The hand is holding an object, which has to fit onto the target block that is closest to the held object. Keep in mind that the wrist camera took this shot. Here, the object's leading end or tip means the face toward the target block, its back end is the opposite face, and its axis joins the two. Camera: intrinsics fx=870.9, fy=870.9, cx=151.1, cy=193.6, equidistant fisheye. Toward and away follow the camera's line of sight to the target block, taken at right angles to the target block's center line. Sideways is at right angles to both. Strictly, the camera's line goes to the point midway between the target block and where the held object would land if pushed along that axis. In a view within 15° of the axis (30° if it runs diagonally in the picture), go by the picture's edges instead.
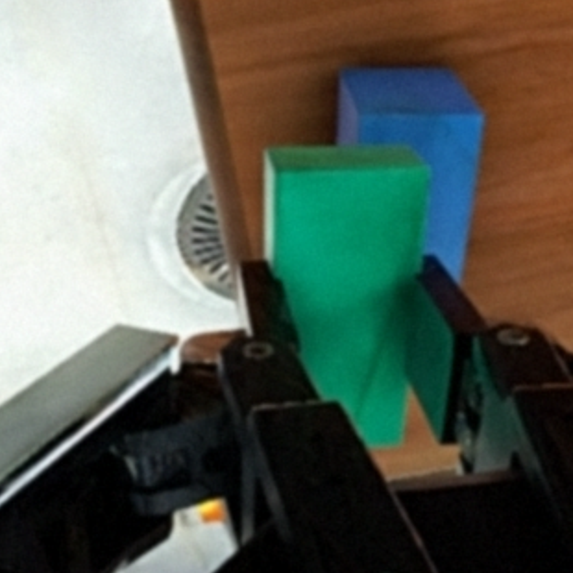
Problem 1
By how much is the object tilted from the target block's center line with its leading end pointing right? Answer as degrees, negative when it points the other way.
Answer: -5
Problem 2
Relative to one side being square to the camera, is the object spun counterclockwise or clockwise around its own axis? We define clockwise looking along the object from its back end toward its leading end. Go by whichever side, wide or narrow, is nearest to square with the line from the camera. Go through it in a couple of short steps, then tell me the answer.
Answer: Across its leading end, its midline runs from (262, 290) to (398, 284)
Square to the camera, that would run from (267, 313) to (395, 261)
So it's rolled about 22° clockwise
=> Clockwise
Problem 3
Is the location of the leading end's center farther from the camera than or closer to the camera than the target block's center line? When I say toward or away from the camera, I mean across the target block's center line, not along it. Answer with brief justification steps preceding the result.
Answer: Leading end at (331, 287), target block at (411, 230)
Gap along the axis ≈ 30.0 mm
Pushed straight on, it lands at (314, 213)
Its miss has a component of 46.5 px closer to the camera
Scale that way ≈ 3.61 px/mm
Offset = 46.5 / 3.61 = 12.9 mm
=> Closer
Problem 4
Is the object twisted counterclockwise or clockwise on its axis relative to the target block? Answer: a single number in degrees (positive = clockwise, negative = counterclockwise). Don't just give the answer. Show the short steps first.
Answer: Across its leading end, its midline runs from (262, 290) to (398, 284)
Matched to the target block, that would run from (262, 290) to (398, 284)
So it's rolled about 0°
=> 0
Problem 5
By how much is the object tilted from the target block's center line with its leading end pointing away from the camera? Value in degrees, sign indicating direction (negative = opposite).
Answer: 7
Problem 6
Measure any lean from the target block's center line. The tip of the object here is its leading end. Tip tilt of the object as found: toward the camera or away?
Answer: As found, the tip is tilted 7° away from the camera.
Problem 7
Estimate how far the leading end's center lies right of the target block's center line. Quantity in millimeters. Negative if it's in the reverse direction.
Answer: -20.5
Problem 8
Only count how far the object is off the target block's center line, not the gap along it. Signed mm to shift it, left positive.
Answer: -20.5 mm
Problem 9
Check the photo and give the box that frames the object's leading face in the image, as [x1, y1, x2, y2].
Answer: [259, 142, 408, 413]
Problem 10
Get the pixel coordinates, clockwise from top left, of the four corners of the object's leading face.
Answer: (264, 146), (408, 142), (386, 406), (259, 413)
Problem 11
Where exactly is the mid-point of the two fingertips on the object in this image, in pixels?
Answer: (335, 302)
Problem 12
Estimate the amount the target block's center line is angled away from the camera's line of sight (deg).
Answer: 34
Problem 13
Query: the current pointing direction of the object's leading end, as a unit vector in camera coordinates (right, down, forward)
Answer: [0.01, -0.34, 0.94]
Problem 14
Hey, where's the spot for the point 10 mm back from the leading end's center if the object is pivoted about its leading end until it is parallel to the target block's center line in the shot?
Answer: (338, 317)
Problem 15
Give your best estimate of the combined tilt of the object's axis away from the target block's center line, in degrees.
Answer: 9
